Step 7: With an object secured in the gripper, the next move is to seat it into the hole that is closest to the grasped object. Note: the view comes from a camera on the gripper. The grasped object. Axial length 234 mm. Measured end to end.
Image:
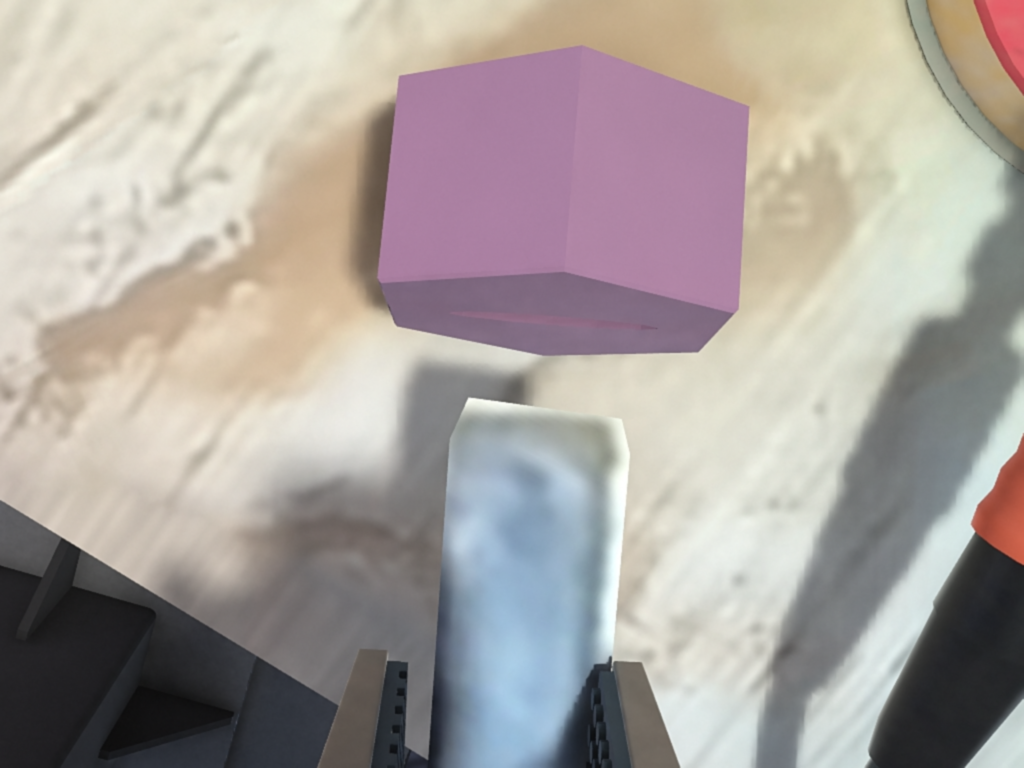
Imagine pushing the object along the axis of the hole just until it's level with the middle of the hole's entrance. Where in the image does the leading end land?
[551, 316]

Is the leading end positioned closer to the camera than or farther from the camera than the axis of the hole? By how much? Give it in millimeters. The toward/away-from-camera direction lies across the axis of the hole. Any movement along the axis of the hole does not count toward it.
Closer, 3 mm

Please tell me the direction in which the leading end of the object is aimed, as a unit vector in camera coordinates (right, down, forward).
[0.11, -0.99, 0.08]

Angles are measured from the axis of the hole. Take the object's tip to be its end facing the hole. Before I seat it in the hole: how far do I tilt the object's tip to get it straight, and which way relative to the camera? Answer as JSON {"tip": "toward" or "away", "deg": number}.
{"tip": "away", "deg": 5}

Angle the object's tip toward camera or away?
away

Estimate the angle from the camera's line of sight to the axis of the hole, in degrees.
77°

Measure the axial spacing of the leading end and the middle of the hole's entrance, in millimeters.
14 mm

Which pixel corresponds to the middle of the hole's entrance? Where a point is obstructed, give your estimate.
[552, 320]

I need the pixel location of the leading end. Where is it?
[544, 405]

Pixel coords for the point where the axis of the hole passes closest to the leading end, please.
[545, 408]
